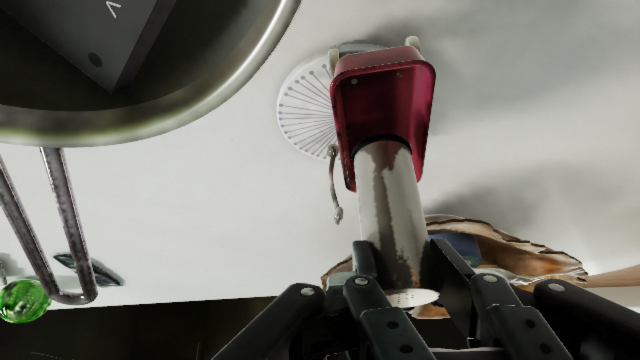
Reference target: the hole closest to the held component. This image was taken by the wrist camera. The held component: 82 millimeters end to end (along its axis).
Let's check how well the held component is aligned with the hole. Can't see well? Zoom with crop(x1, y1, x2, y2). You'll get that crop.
crop(210, 0, 570, 360)
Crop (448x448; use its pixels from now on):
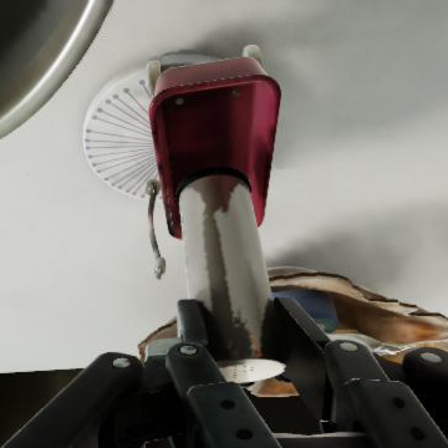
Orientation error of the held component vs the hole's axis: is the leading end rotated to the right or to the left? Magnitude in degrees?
1° right
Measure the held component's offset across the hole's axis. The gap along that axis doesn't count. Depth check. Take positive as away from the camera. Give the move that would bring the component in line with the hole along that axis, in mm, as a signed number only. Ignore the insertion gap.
-5.8
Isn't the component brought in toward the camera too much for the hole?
No
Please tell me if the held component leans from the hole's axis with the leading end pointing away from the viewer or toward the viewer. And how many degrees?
1° toward
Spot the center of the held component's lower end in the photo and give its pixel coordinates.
(213, 190)
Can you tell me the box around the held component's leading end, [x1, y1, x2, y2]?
[176, 165, 250, 211]
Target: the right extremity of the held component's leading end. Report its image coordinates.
(250, 184)
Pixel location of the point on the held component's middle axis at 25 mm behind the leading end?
(220, 236)
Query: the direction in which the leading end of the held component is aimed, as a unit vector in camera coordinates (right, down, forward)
[-0.02, -0.83, 0.56]
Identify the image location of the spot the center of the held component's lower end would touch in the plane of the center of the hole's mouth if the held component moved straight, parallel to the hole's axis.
(212, 184)
